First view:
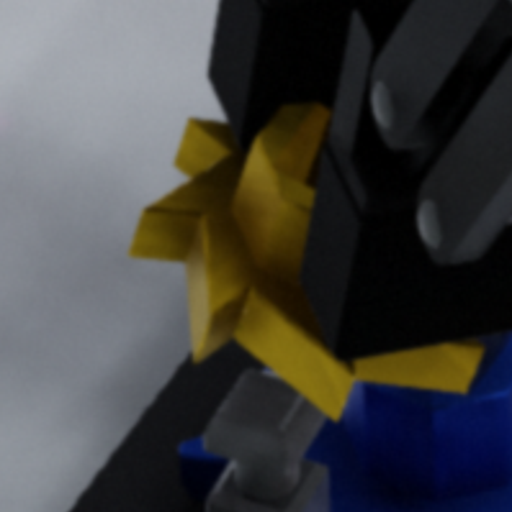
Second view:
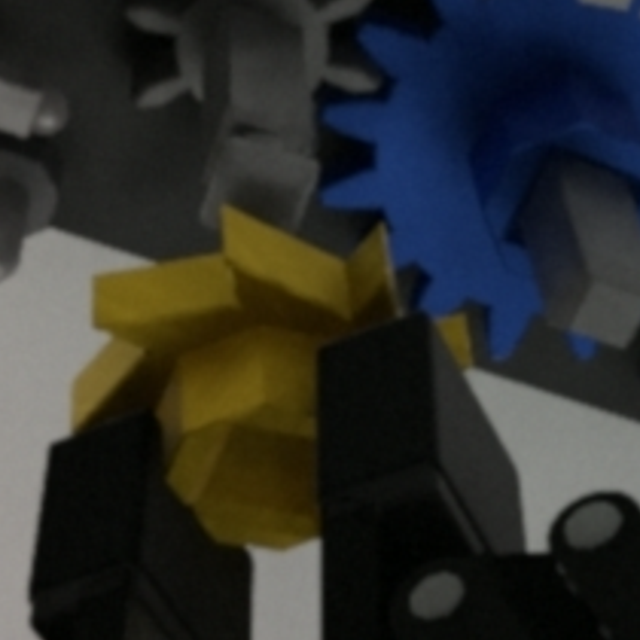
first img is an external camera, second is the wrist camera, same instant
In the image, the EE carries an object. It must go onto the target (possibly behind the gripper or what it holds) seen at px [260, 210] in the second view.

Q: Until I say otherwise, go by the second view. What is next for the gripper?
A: Tilt the object's tail end 16° towards the camera, pivoting on its leading end. Move the object 4.7 mm towards the camera. Then slide it straight on.
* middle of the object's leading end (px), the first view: [316, 279]
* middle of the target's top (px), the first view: [263, 398]
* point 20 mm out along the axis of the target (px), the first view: [256, 227]
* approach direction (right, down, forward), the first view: [0.10, 0.71, 0.69]
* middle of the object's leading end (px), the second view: [265, 346]
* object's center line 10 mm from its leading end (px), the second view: [271, 442]
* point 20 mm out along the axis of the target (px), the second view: [266, 330]
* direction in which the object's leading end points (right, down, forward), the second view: [-0.03, -0.71, 0.70]
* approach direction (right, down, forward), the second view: [-0.01, -0.49, 0.87]
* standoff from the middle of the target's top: 14.5 mm
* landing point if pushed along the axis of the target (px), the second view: [261, 260]
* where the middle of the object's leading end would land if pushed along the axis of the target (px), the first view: [320, 401]
